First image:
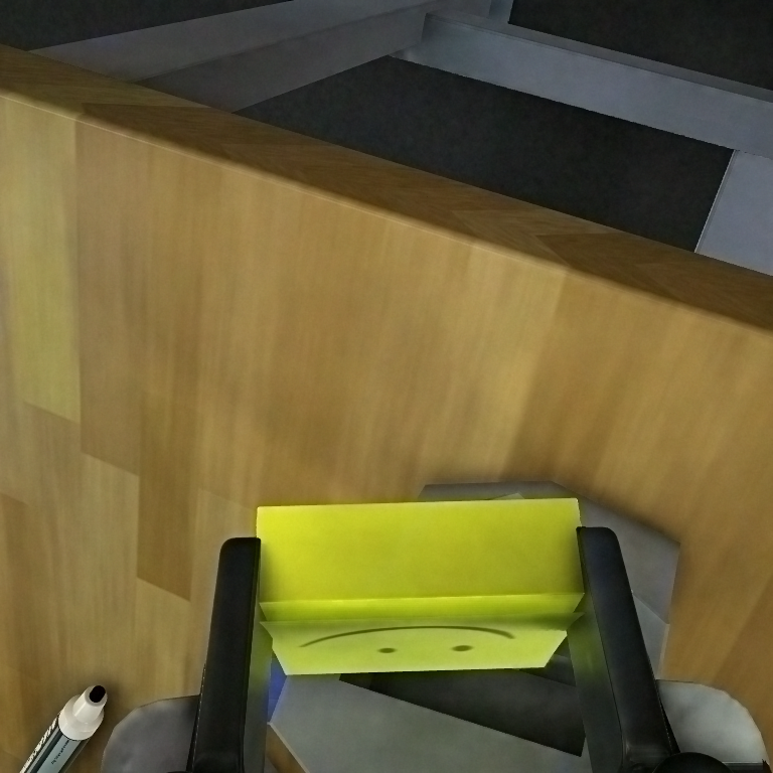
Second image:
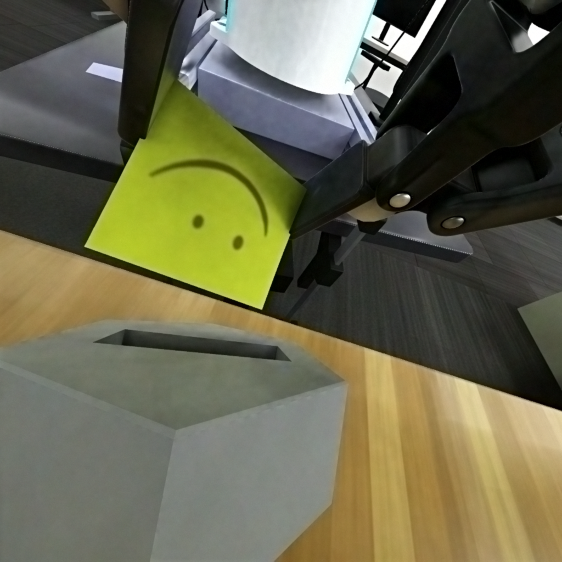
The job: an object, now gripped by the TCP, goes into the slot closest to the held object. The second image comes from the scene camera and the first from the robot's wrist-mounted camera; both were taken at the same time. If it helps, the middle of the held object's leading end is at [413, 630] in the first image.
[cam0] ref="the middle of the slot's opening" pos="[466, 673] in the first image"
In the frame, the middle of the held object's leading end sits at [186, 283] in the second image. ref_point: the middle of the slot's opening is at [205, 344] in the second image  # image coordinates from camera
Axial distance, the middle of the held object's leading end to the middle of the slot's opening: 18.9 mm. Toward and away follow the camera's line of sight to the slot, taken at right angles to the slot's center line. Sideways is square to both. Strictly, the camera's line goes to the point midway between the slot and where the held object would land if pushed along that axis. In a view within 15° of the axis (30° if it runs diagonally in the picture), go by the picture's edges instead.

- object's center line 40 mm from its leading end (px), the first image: [418, 567]
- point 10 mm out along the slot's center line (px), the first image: [460, 661]
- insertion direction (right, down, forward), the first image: [0.19, 0.52, 0.83]
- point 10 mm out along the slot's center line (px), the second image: [211, 314]
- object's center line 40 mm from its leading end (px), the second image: [231, 179]
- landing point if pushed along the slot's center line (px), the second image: [175, 340]
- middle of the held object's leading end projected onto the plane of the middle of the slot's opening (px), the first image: [427, 655]

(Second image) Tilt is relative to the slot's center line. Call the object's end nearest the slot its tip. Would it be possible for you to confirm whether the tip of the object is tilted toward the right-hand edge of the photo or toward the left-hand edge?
It is tilted toward the left-hand edge.

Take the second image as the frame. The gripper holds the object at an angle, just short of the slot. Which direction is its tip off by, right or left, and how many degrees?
Left, 11 degrees

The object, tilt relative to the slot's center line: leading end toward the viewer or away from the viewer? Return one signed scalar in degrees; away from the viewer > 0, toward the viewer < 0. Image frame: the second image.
-1

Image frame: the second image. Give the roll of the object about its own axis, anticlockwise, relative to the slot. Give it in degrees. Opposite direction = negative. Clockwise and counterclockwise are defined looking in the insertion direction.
20

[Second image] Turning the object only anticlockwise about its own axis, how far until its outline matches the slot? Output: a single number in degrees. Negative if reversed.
-20

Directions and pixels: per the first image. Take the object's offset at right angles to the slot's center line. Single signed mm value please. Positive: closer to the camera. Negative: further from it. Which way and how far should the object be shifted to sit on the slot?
8

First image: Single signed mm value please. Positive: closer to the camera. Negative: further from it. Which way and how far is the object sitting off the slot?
-8
